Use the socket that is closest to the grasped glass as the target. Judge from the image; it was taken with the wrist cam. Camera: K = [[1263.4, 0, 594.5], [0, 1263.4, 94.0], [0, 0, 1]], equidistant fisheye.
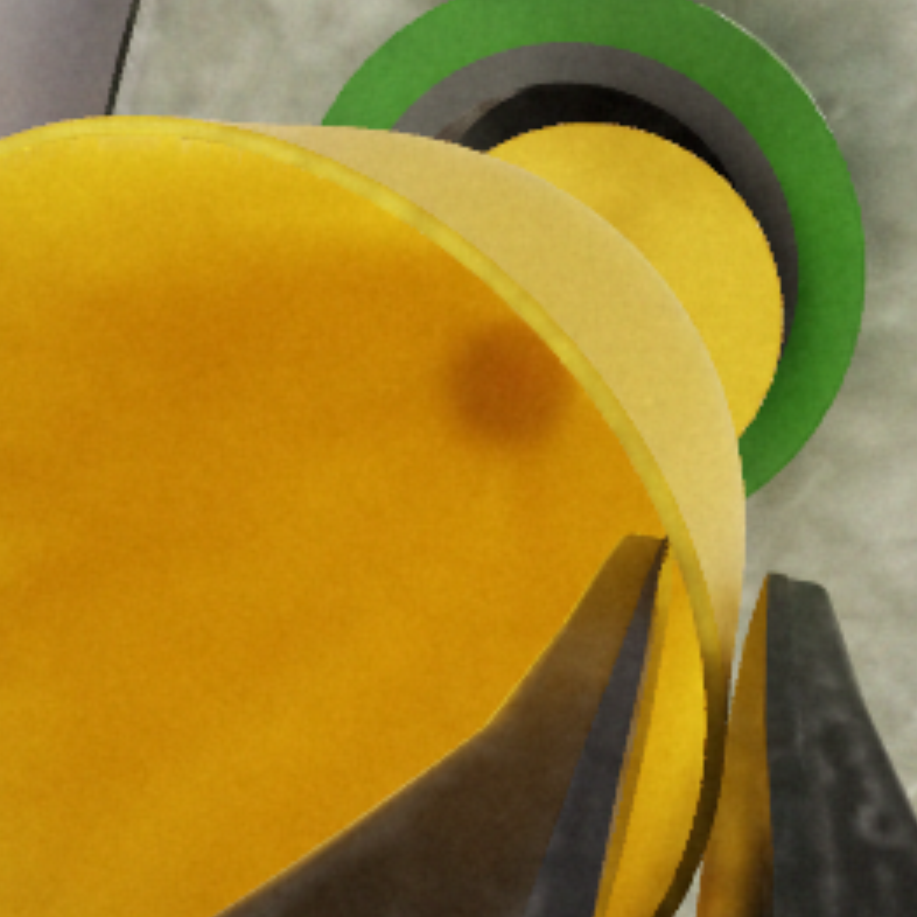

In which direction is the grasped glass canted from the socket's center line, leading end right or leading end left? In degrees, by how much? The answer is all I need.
2.4 degrees right
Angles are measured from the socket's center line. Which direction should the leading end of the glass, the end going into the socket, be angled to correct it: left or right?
left
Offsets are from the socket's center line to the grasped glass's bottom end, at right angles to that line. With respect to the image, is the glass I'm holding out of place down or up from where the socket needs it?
down
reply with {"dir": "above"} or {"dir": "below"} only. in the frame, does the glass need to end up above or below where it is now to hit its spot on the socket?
{"dir": "above"}
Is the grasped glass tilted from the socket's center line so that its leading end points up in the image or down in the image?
down
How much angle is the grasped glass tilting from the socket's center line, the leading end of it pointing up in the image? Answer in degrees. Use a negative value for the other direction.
-2.8
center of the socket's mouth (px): [566, 273]
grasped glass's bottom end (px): [589, 315]
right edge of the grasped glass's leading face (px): [782, 321]
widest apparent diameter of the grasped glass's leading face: 381 px
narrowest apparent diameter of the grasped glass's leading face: 366 px
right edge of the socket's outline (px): [758, 278]
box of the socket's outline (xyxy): [384, 83, 756, 453]
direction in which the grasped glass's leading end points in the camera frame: [0.19, 0.00, 0.98]
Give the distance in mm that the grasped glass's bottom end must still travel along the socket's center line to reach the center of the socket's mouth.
Can't tell exactly when looking along the axis: probably 0 to 27 mm. A side view would settle it.
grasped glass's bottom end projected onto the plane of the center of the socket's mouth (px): [598, 303]
